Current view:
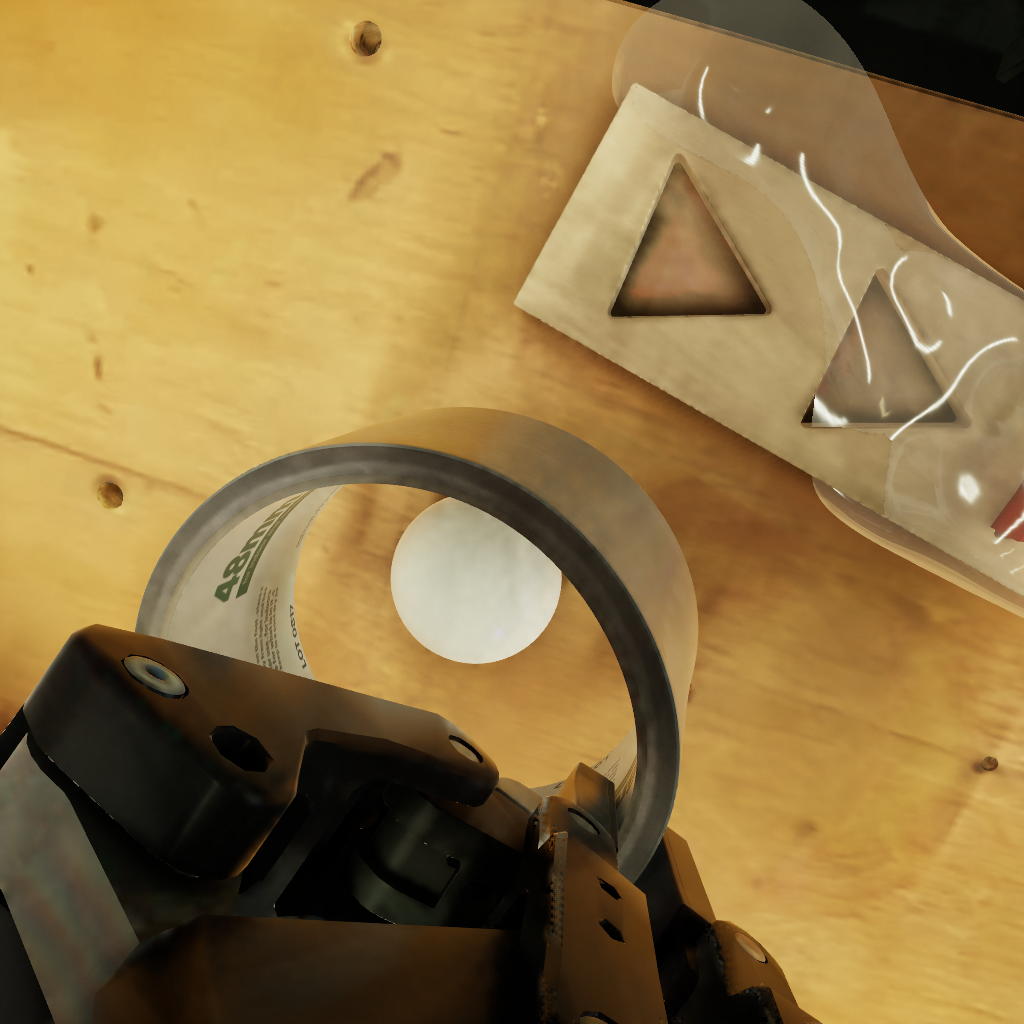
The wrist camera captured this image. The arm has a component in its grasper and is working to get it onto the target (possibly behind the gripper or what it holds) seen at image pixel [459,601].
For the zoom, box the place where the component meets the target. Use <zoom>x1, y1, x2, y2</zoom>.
<zoom>190, 250, 800, 860</zoom>
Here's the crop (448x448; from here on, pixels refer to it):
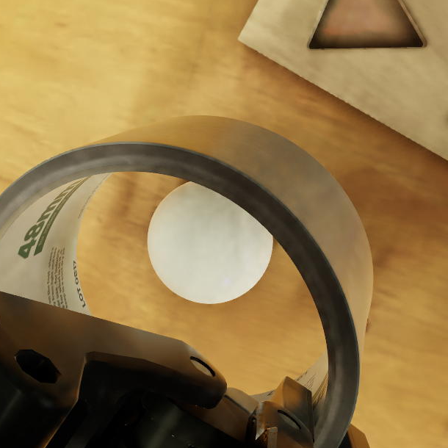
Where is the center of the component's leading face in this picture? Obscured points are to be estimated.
[206, 269]
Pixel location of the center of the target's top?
[198, 258]
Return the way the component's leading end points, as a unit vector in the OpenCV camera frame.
[0.25, -0.21, 0.94]
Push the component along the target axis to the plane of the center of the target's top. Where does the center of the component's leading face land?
[211, 262]
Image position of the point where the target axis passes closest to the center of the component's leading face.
[192, 265]
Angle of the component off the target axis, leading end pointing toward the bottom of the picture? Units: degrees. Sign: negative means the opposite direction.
-1
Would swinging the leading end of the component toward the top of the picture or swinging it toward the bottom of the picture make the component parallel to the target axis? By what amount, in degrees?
1° down
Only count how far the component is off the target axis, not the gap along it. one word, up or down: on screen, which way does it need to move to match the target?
up
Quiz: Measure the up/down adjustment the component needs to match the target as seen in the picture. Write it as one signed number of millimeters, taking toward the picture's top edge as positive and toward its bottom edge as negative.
+1.1 mm
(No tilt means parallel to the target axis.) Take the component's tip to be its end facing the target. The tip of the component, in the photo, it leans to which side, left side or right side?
right
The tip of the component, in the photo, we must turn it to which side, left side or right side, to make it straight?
left
